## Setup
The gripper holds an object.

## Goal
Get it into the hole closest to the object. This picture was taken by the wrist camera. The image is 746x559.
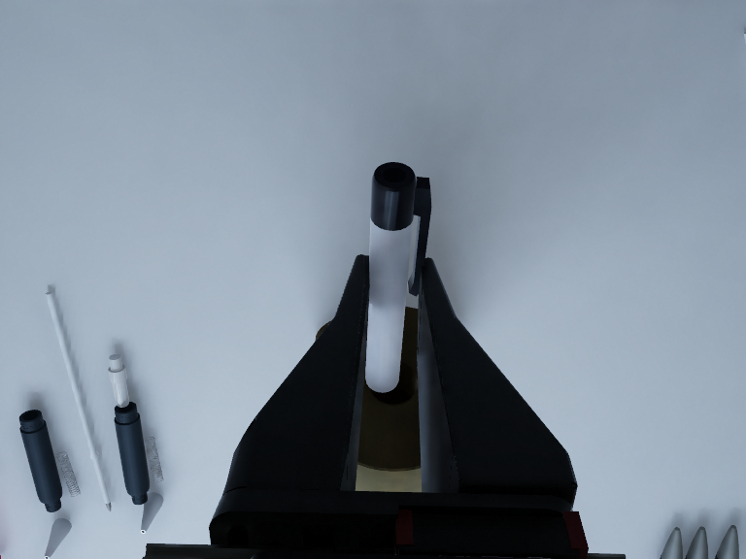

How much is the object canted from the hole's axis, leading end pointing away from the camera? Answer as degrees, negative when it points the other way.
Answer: -8
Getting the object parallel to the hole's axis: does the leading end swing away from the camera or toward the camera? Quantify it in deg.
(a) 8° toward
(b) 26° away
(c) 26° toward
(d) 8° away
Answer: d
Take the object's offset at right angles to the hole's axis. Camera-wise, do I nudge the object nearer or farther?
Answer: farther
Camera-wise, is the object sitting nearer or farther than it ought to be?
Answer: nearer
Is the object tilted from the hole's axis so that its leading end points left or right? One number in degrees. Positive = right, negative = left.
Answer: -1
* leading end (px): [382, 379]
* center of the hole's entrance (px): [393, 382]
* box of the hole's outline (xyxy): [368, 360, 417, 404]
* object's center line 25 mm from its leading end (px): [385, 326]
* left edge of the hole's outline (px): [368, 380]
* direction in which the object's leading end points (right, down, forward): [-0.03, 0.67, 0.74]
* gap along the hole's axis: 3.1 mm
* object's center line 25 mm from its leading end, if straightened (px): [383, 336]
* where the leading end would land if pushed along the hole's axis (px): [381, 383]
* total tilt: 8°
